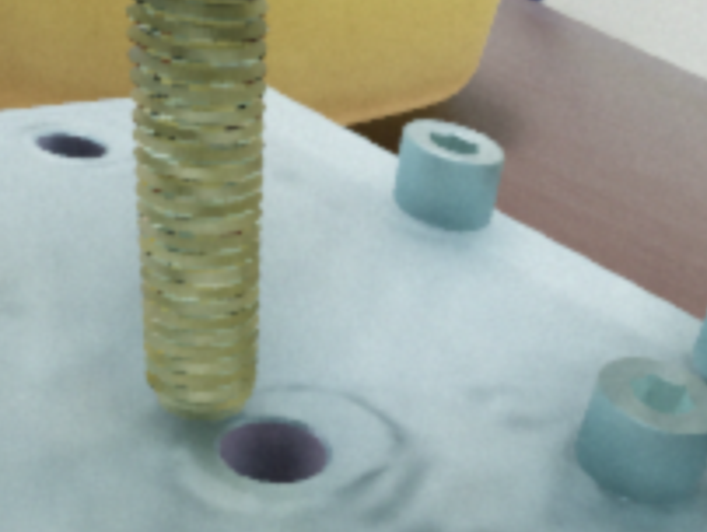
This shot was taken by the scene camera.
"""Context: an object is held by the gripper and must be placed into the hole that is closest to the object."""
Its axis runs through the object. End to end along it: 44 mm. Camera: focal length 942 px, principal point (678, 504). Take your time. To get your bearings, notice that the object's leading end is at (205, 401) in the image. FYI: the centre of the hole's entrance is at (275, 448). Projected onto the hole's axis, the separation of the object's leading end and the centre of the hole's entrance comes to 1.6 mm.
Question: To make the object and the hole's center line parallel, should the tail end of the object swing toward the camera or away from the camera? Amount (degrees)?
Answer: 0°

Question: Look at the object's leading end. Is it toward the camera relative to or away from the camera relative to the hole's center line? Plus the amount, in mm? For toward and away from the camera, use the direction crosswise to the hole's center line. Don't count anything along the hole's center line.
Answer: 3 mm away

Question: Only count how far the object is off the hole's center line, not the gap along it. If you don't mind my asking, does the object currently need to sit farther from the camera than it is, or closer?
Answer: closer

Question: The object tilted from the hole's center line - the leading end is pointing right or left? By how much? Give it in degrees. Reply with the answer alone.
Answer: 2° right

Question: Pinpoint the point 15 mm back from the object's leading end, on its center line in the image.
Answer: (203, 227)

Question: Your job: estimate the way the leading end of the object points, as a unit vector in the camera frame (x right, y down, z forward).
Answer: [-0.29, 0.75, 0.59]

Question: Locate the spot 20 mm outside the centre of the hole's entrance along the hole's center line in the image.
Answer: (297, 219)

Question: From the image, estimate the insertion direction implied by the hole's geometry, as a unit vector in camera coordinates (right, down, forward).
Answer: [-0.32, 0.75, 0.57]

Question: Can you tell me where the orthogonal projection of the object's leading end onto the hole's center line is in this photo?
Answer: (276, 433)

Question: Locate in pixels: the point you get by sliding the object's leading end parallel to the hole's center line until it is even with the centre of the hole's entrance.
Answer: (204, 416)
